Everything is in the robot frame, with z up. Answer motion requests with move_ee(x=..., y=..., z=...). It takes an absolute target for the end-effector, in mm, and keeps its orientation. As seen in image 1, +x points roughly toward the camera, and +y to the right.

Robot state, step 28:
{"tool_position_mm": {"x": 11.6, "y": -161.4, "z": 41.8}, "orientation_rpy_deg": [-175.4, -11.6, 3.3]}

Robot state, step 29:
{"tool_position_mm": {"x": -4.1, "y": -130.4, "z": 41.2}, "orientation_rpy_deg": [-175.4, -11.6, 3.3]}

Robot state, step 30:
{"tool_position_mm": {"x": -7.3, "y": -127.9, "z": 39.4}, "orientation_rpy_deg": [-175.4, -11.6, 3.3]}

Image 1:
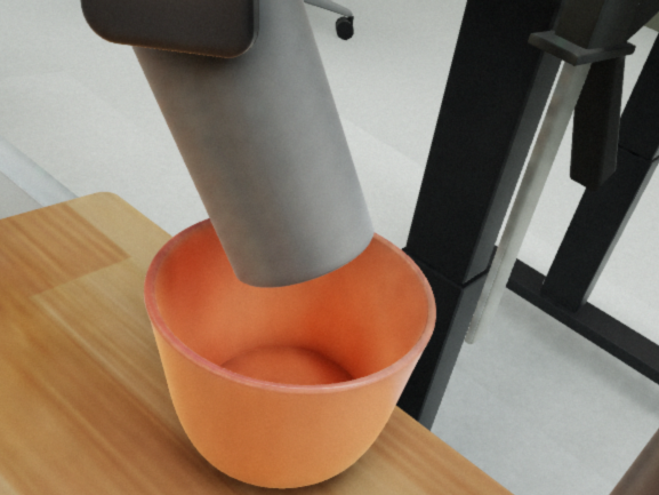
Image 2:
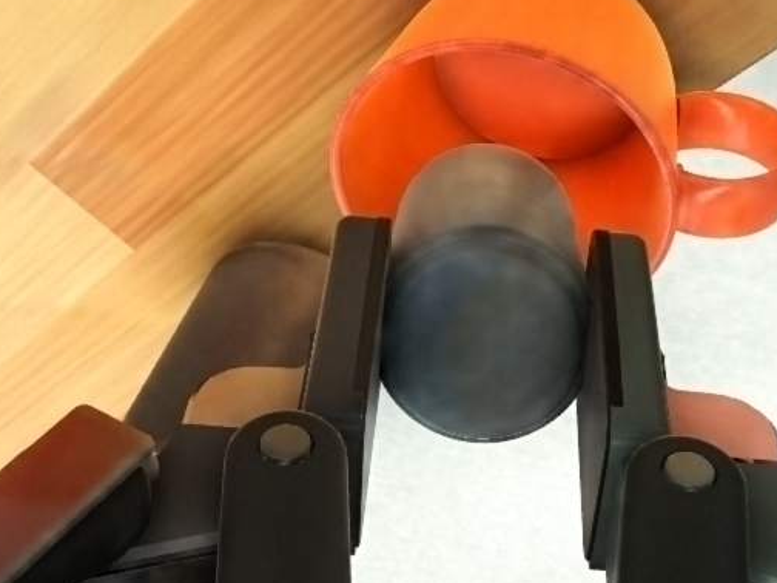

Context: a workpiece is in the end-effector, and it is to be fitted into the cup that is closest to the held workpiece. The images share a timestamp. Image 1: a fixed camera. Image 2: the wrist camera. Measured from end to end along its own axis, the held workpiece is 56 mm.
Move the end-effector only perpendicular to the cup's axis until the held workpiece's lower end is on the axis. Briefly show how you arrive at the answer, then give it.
Now at {"x": -7.3, "y": -127.9, "z": 39.4}
Move by {"x": -0.2, "y": -0.6, "z": 0.0}
x: -7.3 - 0.2 = -7.5
y: -127.9 - 0.6 = -128.5
z: 39.4 + 0.0 = 39.4
Answer: move_ee(x=-7.5, y=-128.5, z=39.4)
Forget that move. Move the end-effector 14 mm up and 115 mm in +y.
move_ee(x=-7.3, y=-12.9, z=53.4)
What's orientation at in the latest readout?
[-175.4, -11.6, 3.3]
